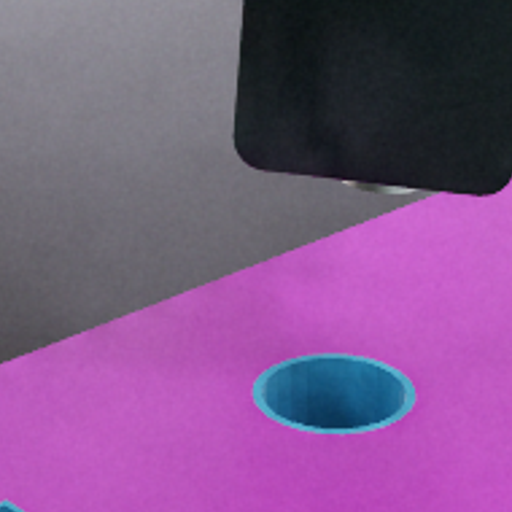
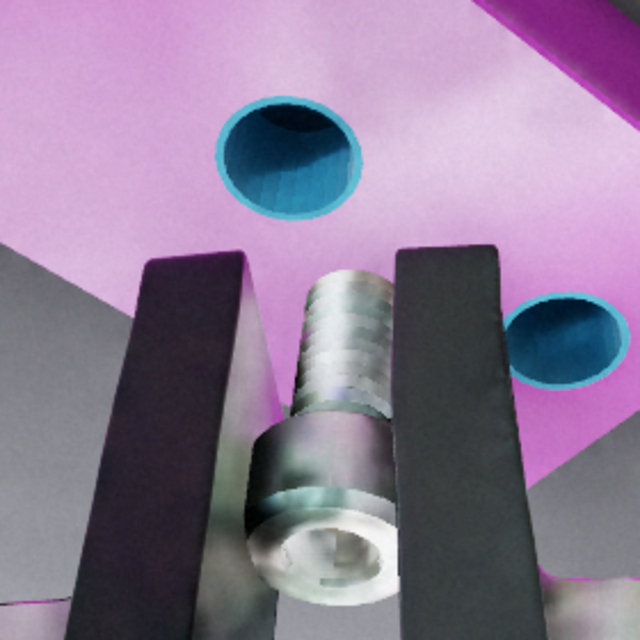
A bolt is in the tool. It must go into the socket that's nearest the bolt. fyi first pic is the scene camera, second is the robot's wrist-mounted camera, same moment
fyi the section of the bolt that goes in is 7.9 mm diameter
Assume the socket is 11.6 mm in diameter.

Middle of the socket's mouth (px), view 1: (334, 392)
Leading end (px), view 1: (382, 172)
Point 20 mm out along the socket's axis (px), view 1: (342, 165)
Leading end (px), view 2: (355, 306)
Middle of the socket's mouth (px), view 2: (288, 160)
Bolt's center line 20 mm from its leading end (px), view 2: (335, 513)
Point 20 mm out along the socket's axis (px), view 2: (264, 307)
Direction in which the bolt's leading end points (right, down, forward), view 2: [0.08, -0.71, 0.70]
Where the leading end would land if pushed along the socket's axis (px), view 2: (364, 185)
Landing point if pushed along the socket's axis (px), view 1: (374, 355)
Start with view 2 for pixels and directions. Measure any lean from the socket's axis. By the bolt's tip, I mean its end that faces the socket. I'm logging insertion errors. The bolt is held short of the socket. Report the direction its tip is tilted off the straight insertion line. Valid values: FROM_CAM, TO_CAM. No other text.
TO_CAM
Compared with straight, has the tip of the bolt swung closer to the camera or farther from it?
closer
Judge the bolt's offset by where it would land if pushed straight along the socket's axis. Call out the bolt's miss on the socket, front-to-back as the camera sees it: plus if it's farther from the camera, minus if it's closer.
+1.6 mm
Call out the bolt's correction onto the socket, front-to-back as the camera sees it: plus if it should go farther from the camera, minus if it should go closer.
-1.6 mm
